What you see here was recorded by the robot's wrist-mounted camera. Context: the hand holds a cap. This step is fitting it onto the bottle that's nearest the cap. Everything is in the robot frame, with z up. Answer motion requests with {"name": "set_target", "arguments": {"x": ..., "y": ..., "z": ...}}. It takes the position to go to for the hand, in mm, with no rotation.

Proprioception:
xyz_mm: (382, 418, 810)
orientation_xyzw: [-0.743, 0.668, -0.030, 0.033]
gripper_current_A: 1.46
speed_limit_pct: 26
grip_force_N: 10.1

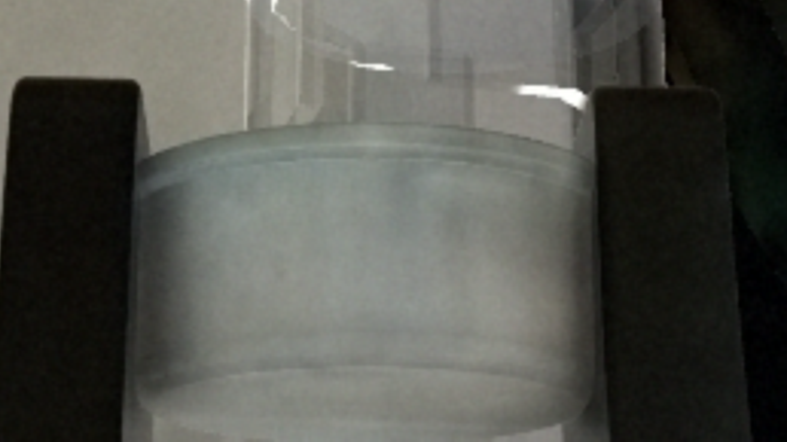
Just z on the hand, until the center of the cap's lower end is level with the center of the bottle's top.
{"name": "set_target", "arguments": {"x": 382, "y": 418, "z": 806}}

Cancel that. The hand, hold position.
{"name": "set_target", "arguments": {"x": 382, "y": 418, "z": 810}}
